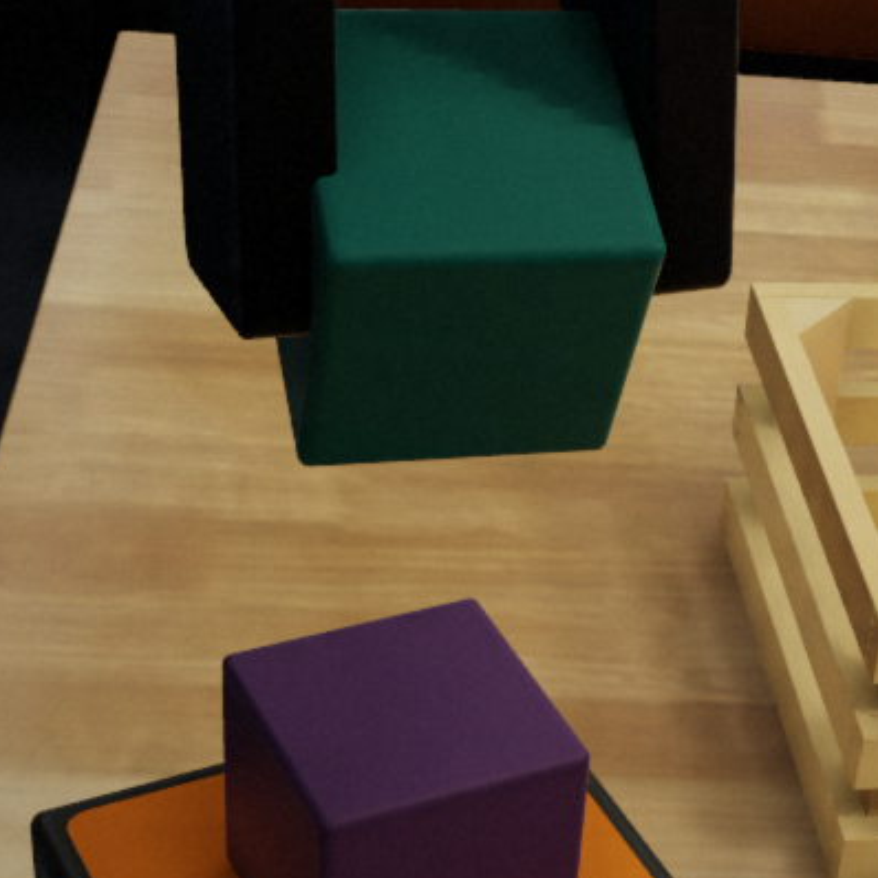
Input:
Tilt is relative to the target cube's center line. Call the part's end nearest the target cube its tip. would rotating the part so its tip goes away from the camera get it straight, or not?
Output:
no
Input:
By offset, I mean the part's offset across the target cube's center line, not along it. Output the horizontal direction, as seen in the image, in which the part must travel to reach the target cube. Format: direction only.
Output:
left
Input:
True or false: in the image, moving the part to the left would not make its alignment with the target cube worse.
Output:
True
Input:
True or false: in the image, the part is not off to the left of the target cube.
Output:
True
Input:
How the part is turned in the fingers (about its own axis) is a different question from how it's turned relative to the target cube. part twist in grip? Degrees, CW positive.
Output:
+5°
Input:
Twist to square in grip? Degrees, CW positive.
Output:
-5°
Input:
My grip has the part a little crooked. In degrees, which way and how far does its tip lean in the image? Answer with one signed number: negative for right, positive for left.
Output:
6°
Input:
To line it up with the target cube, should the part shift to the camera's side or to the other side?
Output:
the camera's side
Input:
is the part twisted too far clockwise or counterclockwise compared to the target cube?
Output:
clockwise
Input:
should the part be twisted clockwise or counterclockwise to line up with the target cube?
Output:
counterclockwise
